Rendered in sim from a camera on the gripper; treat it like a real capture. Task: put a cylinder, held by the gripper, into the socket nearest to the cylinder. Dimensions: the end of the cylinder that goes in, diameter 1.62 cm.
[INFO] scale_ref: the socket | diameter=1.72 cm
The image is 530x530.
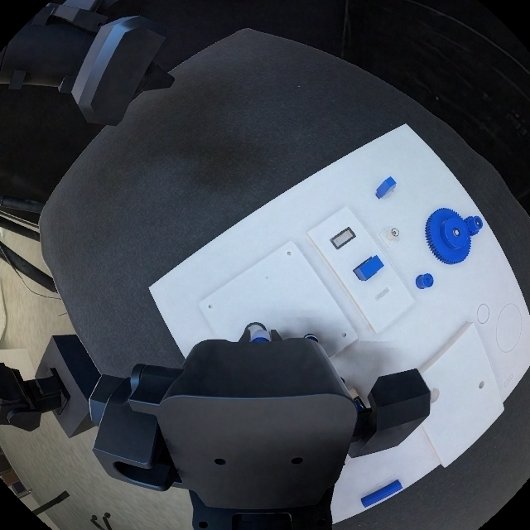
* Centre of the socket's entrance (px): [255, 334]
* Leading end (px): [261, 338]
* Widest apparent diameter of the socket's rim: 19 px
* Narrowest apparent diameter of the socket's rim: 18 px
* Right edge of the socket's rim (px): [264, 334]
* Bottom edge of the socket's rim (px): [255, 343]
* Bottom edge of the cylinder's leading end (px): [261, 347]
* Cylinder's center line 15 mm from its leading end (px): [260, 340]
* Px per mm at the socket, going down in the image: 1.1
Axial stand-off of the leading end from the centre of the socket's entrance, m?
Can't tell exactly from nearly end-on: about 0.0000 to 0.0210 m. A side view would help.
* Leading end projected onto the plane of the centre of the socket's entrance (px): [261, 337]
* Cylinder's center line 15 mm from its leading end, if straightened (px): [258, 340]
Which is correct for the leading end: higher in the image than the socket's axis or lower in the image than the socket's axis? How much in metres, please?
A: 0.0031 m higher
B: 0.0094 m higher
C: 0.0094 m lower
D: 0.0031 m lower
D
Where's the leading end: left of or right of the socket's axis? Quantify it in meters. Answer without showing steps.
Right, 0.0058 m
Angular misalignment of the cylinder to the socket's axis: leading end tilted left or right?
Left
